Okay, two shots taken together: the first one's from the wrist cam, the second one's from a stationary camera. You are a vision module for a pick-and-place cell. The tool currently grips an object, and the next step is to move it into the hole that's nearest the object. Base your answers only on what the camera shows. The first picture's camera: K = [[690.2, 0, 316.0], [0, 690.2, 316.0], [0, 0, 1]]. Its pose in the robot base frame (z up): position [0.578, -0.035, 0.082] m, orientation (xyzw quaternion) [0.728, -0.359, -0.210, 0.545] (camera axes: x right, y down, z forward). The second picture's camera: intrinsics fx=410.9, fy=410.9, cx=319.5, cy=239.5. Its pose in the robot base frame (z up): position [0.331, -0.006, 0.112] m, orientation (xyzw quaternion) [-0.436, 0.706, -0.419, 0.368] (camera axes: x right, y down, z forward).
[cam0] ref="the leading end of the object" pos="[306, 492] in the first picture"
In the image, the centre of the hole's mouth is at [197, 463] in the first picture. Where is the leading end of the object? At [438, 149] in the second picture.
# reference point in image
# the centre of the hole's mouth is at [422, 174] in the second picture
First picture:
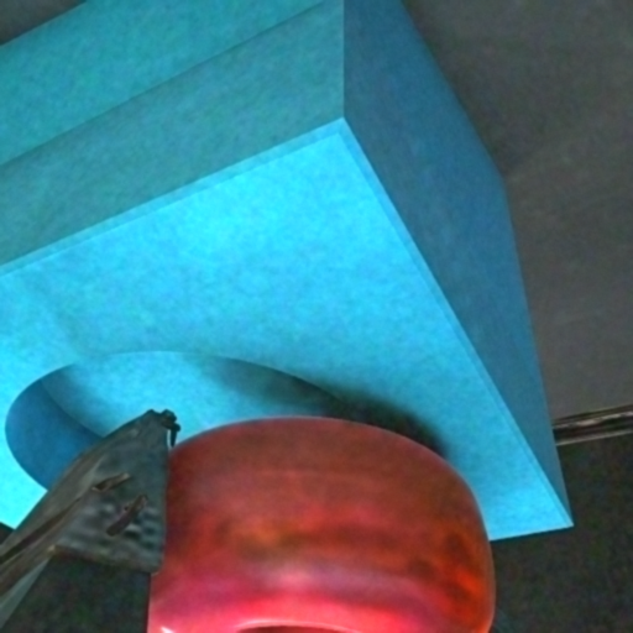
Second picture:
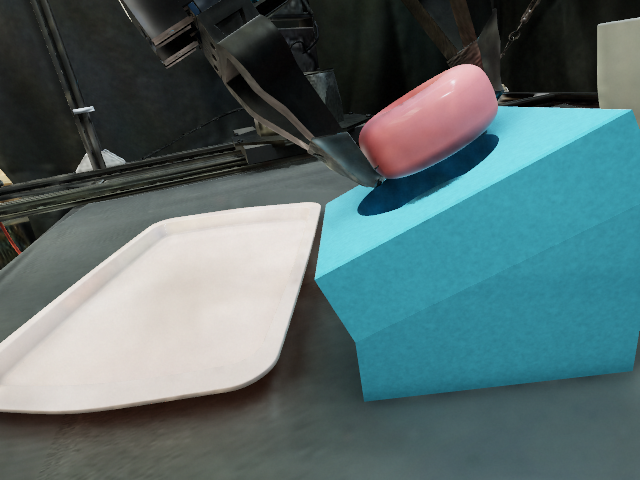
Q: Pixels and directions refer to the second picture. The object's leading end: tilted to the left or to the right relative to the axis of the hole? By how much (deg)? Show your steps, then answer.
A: Leading end at [438, 149]
20 mm back along its center line: [416, 109]
If it were straight, that would be at [418, 108]
The difference has a component of 1.3 px to the left
At about 2.48 px/mm, that's 1.3 / 2.48 = 0.5 mm
Its back end leans asin(0.5 / 20) = 1° that way, so its leading end points to the right
Answer: Right, 1°

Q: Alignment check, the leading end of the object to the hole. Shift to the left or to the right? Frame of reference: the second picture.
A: Left

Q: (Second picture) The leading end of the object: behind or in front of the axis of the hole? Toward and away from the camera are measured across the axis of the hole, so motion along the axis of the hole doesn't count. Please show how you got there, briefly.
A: The second picture: leading end at [438, 149], hole at [422, 174]
The first picture: leading end at [306, 492], hole at [197, 463]
Let g be the gap along the axis, d the offset away from the second picture's camera, and s the offset to the right in the second picture
s ≈ 10.4 mm
In the second picture it looks 6.4 mm out along the axis: 0.97 g + 0.24 d - 0.01 s = 6.4
In the first picture it looks 19.0 mm across the axis (right is positive): 0.84 d + 0.54 s = 19.0
Solving: g = 2.8 mm, d = 15.9 mm
Answer: Behind
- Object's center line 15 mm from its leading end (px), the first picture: [302, 580]
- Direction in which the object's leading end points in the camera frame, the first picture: [0.04, -0.74, 0.67]
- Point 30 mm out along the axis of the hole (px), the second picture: [388, 109]
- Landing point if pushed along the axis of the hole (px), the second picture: [441, 154]
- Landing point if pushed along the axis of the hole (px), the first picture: [307, 477]

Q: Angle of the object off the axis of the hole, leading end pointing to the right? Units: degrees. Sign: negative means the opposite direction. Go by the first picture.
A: +1

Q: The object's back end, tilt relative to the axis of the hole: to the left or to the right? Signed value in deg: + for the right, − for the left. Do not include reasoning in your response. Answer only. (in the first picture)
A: -1
